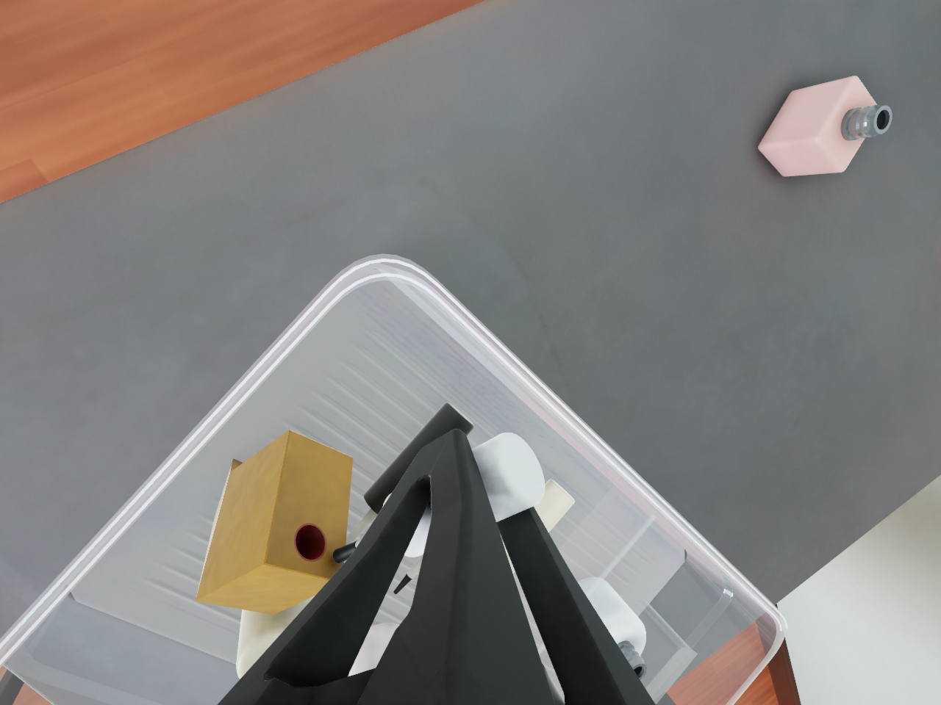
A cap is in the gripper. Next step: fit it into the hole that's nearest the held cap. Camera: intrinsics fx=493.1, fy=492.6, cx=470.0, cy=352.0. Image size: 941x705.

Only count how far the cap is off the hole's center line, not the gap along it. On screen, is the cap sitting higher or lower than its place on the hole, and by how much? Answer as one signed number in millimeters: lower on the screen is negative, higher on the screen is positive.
-8 mm
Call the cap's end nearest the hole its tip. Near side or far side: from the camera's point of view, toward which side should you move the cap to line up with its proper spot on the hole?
Near side
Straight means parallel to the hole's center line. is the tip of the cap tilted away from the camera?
yes
